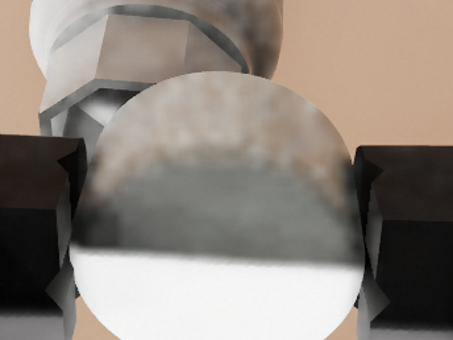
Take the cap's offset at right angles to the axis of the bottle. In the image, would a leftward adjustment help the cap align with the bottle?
Yes

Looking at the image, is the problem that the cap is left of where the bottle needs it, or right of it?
It's right of it.

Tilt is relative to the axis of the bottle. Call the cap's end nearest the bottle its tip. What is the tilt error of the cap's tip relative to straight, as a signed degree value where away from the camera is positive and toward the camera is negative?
+15.4°
